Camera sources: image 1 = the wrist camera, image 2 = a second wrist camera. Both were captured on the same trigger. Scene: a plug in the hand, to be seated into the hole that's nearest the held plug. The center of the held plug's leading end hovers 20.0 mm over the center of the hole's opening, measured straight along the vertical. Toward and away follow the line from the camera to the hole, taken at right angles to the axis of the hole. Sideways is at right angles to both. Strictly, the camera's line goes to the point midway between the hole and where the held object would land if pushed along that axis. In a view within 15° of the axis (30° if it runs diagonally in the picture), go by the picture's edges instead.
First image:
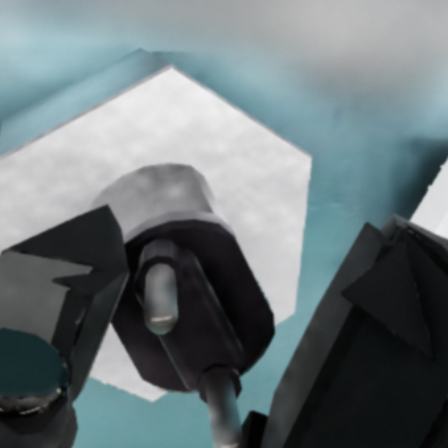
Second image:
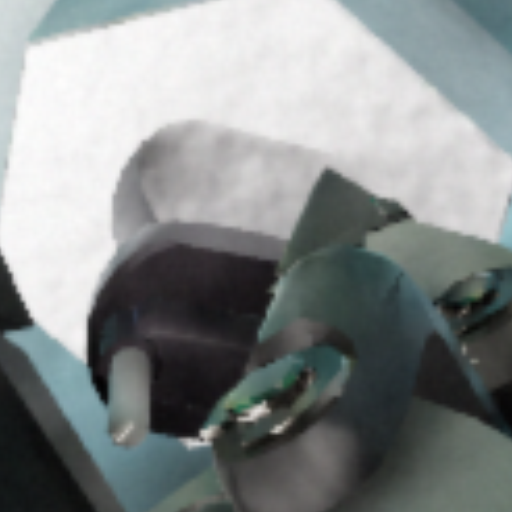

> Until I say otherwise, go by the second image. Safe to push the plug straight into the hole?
Not yet. Tilt the plug's tail end 9 deg to the left and 10 deg away from the viewer, pivoting on its leading end. Then slide it straight in.
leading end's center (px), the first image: [187, 292]
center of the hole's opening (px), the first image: [161, 245]
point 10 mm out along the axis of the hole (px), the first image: [173, 267]
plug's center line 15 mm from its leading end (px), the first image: [191, 336]
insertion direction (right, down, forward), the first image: [-0.27, -0.22, 0.94]
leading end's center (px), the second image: [215, 319]
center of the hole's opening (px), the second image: [241, 230]
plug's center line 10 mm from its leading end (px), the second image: [218, 362]
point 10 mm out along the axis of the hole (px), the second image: [228, 272]
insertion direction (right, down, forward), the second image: [0.15, -0.38, 0.91]
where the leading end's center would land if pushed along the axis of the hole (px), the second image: [242, 231]
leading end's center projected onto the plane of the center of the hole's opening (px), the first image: [161, 244]
